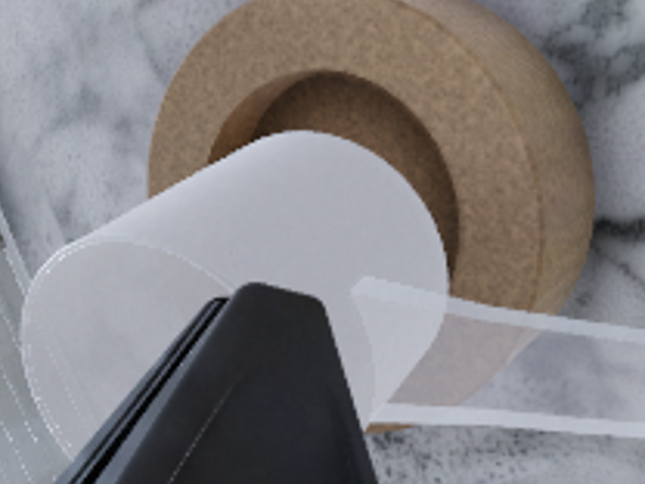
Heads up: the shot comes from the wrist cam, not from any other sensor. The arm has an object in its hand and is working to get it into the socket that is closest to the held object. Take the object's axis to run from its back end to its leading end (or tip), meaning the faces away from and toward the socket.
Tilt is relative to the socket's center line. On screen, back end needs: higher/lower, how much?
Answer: Higher, 9°

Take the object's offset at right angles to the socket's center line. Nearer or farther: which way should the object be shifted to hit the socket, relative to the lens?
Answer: Farther

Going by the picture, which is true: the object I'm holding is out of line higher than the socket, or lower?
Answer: lower

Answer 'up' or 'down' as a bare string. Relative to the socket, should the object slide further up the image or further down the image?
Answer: up
